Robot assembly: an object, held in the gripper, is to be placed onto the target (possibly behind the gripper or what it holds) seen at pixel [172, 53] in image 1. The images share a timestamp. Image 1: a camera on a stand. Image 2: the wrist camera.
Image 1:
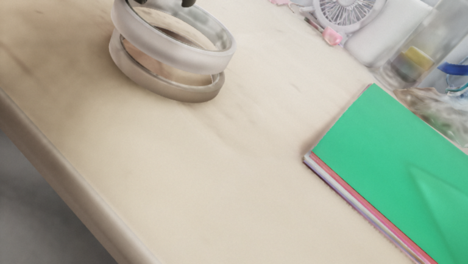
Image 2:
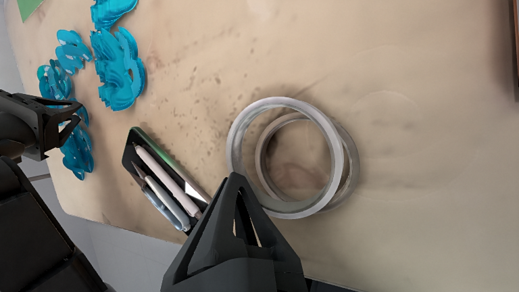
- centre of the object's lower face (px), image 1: (173, 36)
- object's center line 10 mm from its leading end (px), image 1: (178, 25)
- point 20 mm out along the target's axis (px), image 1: (183, 30)
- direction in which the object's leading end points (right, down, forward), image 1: [-0.47, 0.71, 0.53]
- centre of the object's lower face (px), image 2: (282, 156)
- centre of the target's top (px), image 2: (300, 164)
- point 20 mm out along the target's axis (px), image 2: (292, 171)
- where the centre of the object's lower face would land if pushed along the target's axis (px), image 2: (284, 154)
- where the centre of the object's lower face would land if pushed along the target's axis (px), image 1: (170, 43)
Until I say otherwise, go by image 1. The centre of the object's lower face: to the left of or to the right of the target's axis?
left
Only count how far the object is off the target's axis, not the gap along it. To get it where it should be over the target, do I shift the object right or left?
right
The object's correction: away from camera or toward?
Toward the camera.
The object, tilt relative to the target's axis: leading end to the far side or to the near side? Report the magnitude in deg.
1° to the near side
